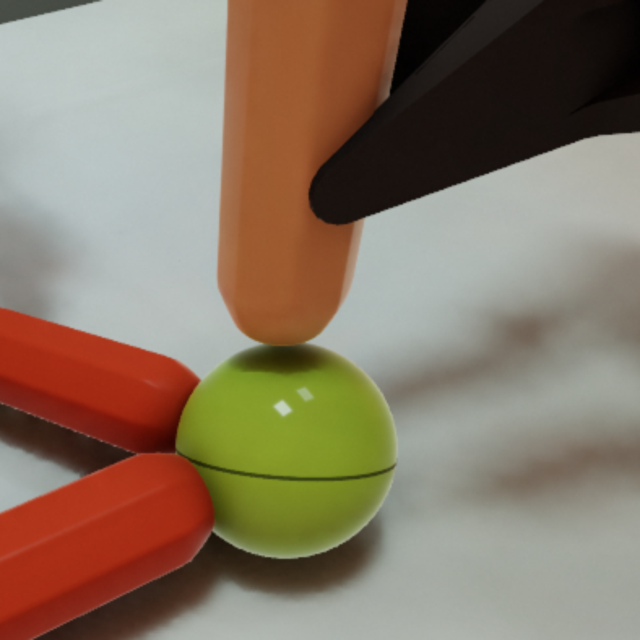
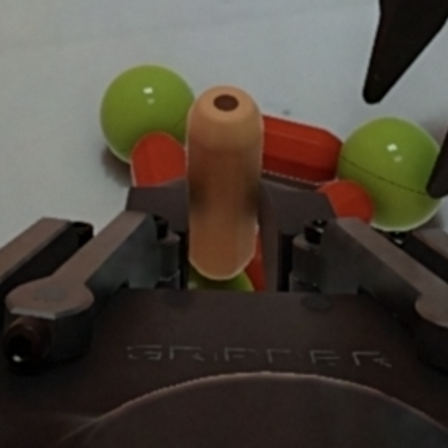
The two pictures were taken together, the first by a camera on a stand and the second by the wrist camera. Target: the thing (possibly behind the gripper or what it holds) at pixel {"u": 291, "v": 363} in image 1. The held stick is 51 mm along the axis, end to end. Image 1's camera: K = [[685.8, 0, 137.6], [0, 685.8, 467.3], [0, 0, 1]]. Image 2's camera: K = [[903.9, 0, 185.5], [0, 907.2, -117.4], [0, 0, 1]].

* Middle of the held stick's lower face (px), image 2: [218, 260]
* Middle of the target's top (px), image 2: [193, 265]
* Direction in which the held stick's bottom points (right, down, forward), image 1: [0.04, 0.72, 0.70]
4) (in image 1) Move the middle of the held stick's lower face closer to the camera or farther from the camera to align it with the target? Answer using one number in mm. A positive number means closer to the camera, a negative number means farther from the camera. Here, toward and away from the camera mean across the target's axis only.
6
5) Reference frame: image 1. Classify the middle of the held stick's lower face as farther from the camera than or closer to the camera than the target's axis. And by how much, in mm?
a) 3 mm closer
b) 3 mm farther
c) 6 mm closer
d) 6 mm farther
d
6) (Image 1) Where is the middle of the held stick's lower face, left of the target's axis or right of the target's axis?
Left
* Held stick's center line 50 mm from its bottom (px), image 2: [226, 104]
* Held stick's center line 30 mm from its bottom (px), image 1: [304, 101]
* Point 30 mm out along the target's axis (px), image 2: [195, 173]
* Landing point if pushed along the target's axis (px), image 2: [218, 267]
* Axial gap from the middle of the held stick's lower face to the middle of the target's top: 3 mm
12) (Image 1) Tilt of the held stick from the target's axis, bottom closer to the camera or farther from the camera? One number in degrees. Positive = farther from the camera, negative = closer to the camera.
-2
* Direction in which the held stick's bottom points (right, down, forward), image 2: [-0.02, 0.90, 0.44]
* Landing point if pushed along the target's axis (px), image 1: [277, 338]
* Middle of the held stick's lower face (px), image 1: [278, 323]
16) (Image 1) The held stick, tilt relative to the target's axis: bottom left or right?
Left
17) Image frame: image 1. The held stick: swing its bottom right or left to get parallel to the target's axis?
Right
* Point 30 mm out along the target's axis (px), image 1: [313, 147]
